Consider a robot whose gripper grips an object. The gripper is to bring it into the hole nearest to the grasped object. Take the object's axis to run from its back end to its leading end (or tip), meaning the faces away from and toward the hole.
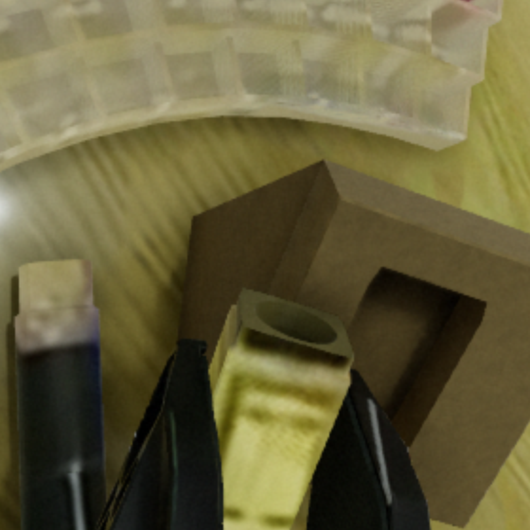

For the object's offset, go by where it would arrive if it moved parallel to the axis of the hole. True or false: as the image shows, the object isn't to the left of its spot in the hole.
False
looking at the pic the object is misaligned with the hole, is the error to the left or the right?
to the left
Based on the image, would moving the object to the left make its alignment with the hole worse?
Yes
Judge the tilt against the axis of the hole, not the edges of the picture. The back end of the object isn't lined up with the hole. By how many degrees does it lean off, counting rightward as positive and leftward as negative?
+2°
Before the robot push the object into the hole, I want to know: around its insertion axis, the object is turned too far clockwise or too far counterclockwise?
Too far counterclockwise
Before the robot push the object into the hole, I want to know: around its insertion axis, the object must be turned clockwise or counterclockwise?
Clockwise
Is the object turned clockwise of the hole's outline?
No.
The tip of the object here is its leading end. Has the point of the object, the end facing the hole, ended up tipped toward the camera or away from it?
Away from it
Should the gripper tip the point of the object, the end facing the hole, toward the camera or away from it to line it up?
Toward the camera
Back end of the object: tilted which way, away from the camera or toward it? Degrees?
Toward the camera, 5°
